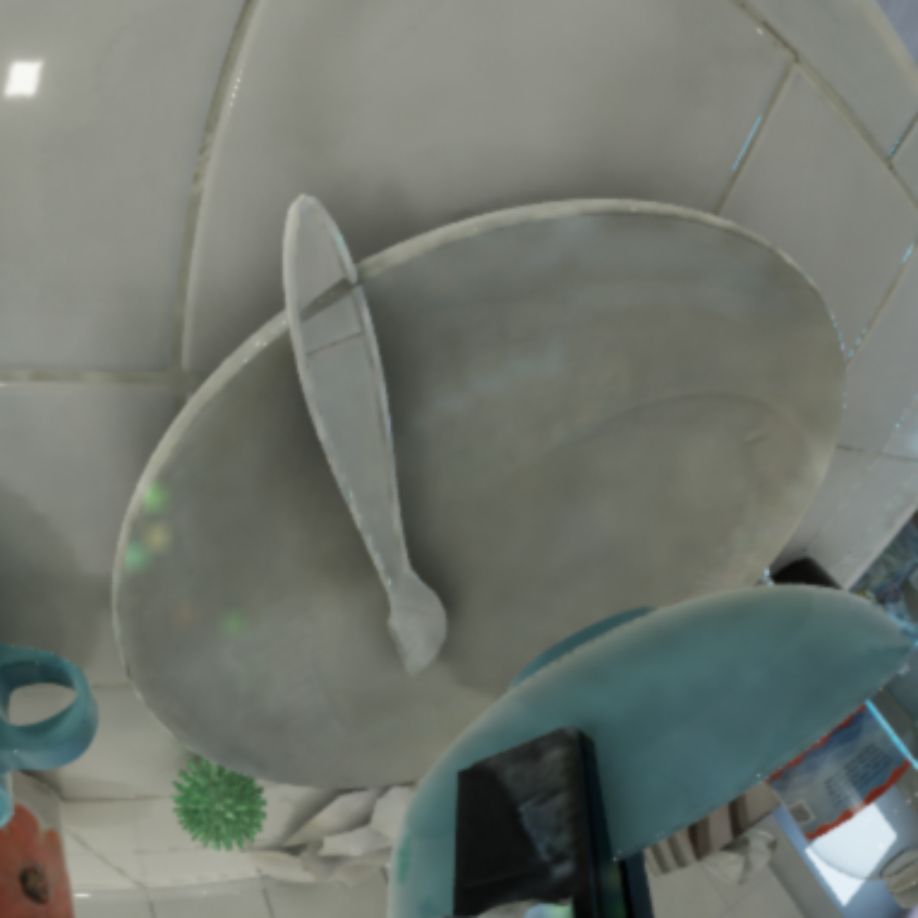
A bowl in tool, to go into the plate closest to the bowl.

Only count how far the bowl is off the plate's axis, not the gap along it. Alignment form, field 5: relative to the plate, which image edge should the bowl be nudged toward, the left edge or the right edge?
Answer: Left edge
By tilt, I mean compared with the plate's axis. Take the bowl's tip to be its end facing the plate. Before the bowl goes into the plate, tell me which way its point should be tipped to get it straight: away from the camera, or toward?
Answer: Away
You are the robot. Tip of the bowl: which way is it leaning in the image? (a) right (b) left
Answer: a
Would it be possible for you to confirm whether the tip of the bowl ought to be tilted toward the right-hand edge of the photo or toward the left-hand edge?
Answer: It ought to be tilted toward the left-hand edge.
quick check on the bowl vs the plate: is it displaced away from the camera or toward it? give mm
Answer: away from the camera, 3.2 mm
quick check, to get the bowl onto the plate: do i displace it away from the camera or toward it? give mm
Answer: toward the camera, 3.2 mm
